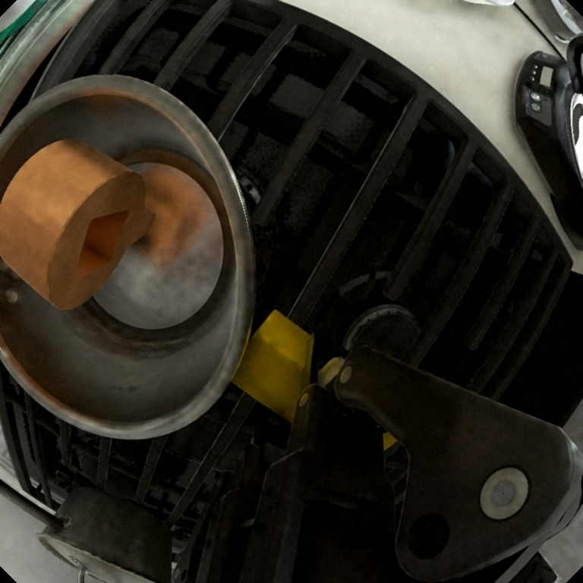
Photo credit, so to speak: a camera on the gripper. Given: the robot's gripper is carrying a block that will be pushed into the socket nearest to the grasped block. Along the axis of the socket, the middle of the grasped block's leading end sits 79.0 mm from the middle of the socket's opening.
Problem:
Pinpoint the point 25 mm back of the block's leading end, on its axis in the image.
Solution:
[296, 374]
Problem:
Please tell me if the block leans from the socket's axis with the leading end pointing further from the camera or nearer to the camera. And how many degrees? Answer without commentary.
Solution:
Further, 12°
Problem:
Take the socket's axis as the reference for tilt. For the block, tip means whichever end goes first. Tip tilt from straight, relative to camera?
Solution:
12° away from the camera.
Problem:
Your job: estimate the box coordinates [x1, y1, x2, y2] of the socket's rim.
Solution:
[73, 209, 130, 283]
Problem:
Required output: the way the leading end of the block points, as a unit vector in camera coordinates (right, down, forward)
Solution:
[-0.80, -0.60, 0.00]
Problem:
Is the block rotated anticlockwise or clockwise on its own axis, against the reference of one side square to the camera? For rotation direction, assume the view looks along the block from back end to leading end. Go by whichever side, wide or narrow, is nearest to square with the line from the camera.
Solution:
Anticlockwise
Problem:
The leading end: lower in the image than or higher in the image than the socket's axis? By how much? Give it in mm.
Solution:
Lower, 2.0 mm
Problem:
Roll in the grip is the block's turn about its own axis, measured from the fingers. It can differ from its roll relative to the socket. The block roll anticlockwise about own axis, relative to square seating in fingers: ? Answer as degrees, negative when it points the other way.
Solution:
-2
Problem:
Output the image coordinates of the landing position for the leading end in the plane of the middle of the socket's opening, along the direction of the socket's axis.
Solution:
[99, 247]
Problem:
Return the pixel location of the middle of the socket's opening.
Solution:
[101, 243]
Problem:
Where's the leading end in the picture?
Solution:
[249, 341]
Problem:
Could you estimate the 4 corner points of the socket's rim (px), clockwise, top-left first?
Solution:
[91, 219], [130, 209], [109, 262], [73, 283]
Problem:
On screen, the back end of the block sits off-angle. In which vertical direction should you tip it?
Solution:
Up
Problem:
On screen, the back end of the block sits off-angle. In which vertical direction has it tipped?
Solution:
Down
